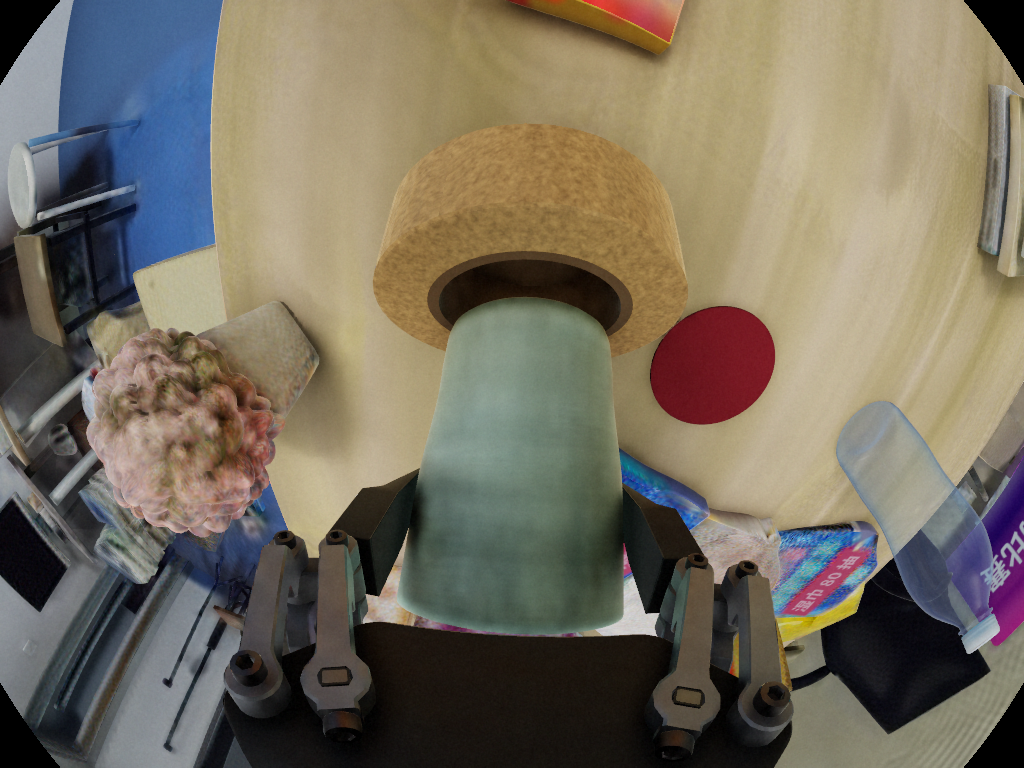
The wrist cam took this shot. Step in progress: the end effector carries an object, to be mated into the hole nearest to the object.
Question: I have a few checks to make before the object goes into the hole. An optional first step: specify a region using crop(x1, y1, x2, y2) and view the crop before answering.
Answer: crop(210, 140, 740, 670)
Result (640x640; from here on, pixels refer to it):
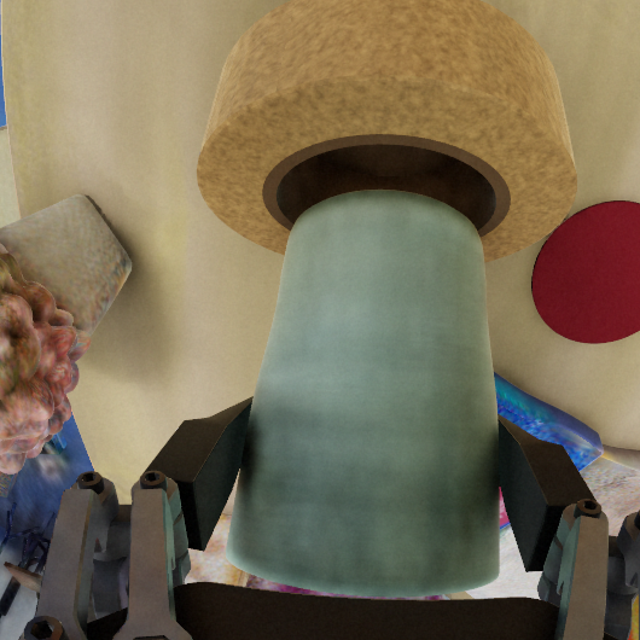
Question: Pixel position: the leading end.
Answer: (385,237)
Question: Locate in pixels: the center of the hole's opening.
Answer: (385,207)
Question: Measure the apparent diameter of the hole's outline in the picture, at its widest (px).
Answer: 220 px
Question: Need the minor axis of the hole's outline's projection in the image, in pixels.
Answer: 105 px
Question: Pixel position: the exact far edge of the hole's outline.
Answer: (384,250)
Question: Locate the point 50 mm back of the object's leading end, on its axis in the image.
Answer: (377,378)
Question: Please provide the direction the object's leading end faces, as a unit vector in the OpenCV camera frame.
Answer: [0.07, -0.92, 0.38]
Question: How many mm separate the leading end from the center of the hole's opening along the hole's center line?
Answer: 3 mm
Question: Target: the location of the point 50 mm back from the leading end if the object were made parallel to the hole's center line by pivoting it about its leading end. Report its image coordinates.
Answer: (380,380)
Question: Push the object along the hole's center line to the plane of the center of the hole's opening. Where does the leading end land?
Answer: (386,230)
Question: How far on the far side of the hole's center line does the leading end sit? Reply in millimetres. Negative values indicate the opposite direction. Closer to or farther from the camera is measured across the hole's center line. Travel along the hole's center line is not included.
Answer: 17
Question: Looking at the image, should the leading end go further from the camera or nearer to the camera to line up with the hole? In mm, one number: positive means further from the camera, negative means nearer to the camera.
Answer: -17
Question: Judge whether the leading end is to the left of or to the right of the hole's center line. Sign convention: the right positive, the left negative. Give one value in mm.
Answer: 0
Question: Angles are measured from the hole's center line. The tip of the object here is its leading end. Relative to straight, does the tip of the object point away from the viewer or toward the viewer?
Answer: away
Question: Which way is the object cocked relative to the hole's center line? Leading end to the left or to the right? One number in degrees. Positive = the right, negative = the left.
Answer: 1
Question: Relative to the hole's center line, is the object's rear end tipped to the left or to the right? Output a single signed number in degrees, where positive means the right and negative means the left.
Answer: -1
